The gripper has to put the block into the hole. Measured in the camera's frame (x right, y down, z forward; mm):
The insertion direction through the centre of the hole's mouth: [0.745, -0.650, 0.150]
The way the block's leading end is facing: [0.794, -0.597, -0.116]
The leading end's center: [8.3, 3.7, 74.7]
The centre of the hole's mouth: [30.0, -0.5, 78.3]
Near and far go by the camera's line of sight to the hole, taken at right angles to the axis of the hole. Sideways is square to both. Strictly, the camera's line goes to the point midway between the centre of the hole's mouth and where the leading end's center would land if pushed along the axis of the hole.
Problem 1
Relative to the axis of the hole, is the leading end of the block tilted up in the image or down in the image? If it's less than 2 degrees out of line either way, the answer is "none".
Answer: down

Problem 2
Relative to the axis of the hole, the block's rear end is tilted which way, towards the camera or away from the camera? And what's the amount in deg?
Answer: away, 14 degrees

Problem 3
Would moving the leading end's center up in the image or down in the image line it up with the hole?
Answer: down
